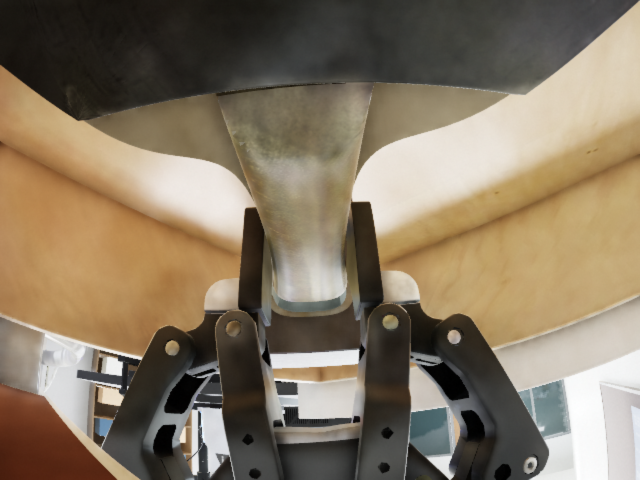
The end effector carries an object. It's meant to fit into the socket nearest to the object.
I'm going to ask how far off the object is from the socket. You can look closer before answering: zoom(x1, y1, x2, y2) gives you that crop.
zoom(160, 40, 510, 390)
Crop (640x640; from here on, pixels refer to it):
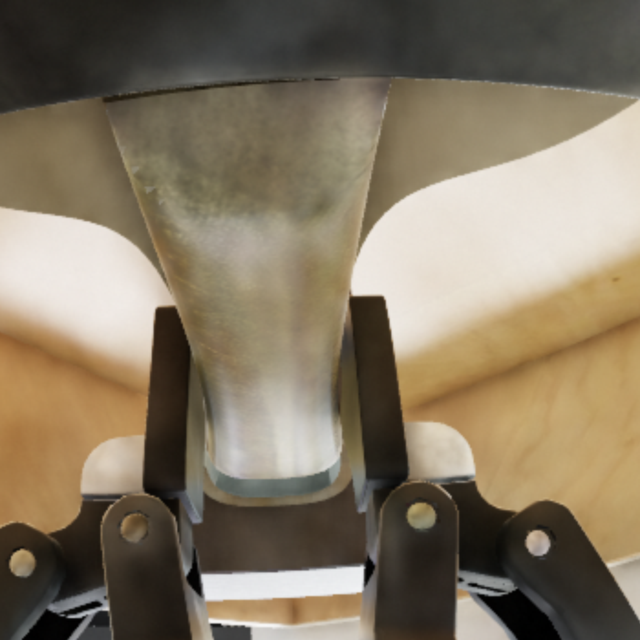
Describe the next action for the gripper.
It's lined up and straight, so push it straight in.
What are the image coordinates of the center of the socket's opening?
(272, 451)
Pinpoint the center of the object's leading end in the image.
(272, 438)
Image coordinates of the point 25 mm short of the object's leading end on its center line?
(269, 392)
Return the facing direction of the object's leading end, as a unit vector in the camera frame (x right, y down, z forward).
[-0.01, 0.50, 0.87]
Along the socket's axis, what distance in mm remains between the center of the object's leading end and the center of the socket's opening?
8 mm
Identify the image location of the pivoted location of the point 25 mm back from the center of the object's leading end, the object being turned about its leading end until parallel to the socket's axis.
(271, 391)
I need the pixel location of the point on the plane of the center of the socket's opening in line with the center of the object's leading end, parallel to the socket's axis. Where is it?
(272, 451)
